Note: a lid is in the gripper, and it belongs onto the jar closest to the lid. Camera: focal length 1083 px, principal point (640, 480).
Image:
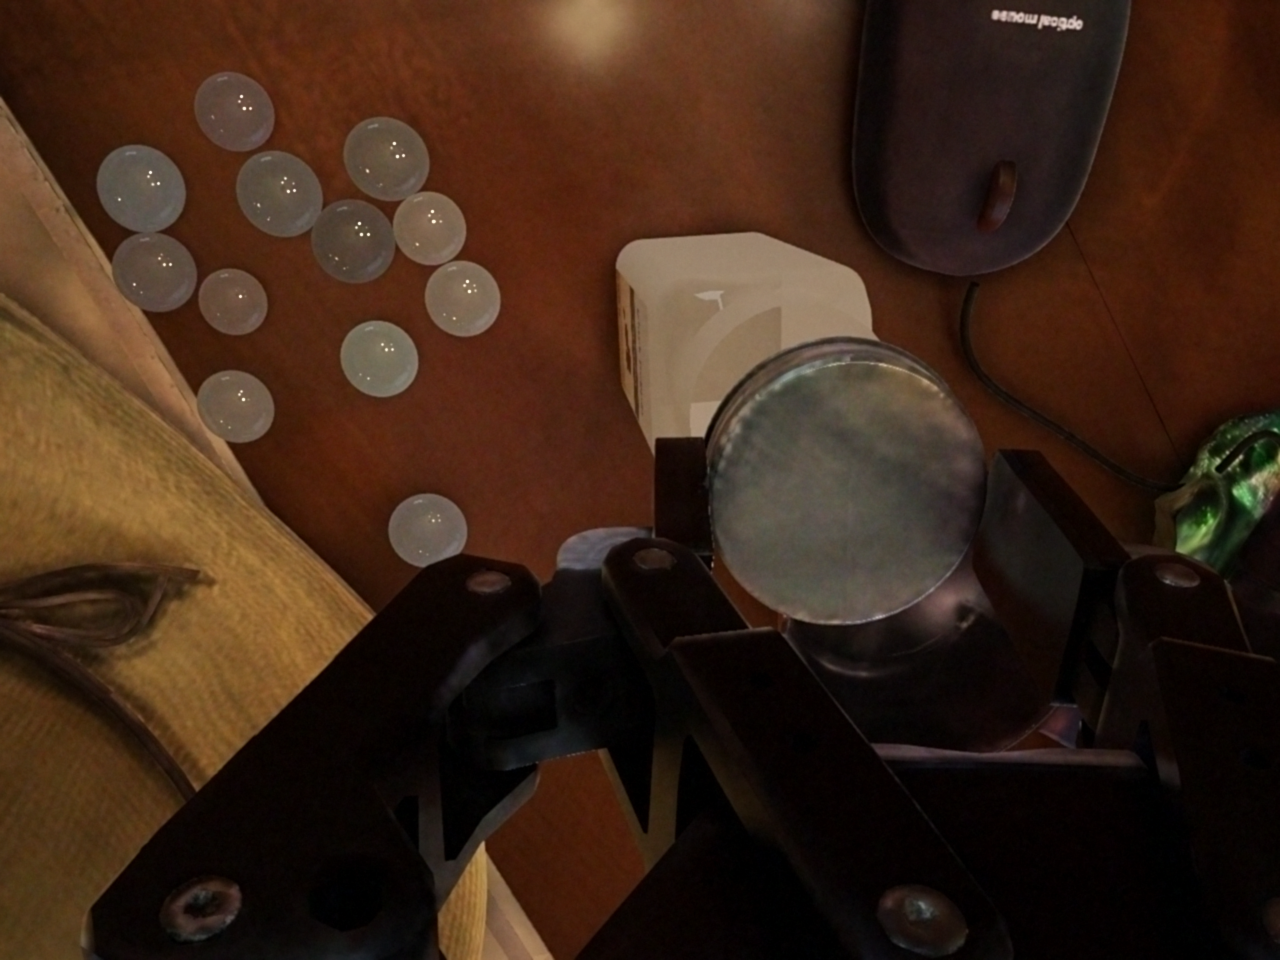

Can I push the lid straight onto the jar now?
Not yet. Tilt the lid's back end 7° right, pivoting on its leading end. Move the lid 1 mm left and 5 mm up in the image. Then guide it straight on.
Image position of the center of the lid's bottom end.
(833, 473)
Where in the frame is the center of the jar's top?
(795, 412)
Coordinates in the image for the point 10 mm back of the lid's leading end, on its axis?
(845, 494)
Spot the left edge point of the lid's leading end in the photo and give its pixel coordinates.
(694, 474)
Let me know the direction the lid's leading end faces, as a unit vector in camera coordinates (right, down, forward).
[-0.01, -0.32, 0.95]
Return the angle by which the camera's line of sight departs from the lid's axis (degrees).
21°
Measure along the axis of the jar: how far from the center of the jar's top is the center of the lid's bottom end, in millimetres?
20 mm
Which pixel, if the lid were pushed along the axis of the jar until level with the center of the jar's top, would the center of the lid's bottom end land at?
(800, 437)
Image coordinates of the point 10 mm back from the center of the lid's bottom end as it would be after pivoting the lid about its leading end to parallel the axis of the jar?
(853, 494)
